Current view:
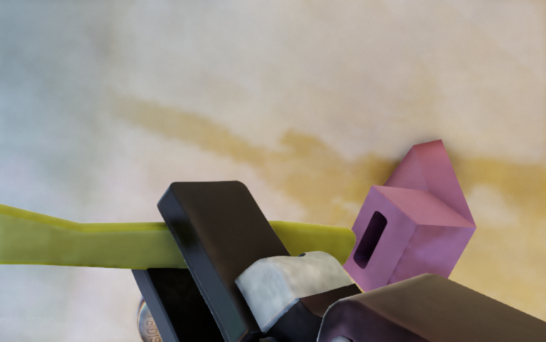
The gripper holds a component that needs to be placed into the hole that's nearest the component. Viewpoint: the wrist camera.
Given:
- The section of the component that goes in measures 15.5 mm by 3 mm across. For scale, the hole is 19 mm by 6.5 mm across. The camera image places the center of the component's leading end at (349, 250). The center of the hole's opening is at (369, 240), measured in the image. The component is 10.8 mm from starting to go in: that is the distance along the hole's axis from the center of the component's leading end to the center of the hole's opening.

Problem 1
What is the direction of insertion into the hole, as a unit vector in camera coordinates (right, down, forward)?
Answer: [0.83, 0.09, 0.55]
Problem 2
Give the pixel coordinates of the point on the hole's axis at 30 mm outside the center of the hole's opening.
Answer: (291, 238)
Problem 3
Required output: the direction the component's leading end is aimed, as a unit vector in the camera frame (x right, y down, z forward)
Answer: [0.78, 0.12, 0.61]
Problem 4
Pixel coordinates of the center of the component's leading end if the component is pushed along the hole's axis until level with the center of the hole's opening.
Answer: (375, 250)
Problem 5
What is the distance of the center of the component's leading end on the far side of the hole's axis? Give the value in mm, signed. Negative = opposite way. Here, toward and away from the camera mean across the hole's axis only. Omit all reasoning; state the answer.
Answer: -2.6
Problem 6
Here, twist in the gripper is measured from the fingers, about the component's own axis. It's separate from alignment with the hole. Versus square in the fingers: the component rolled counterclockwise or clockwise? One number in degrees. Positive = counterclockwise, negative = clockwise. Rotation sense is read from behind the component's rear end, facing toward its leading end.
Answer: +19
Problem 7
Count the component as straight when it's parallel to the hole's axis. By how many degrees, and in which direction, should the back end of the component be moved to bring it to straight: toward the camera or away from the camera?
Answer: 5°, away from the camera
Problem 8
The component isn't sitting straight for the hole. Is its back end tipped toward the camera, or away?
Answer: Toward
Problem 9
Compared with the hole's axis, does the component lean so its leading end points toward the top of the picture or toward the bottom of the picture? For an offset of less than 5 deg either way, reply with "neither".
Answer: neither
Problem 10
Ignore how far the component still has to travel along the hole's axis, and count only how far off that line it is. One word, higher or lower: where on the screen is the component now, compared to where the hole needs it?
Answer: lower
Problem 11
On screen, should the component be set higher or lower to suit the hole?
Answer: higher
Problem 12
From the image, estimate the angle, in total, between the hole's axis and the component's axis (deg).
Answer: 5 deg
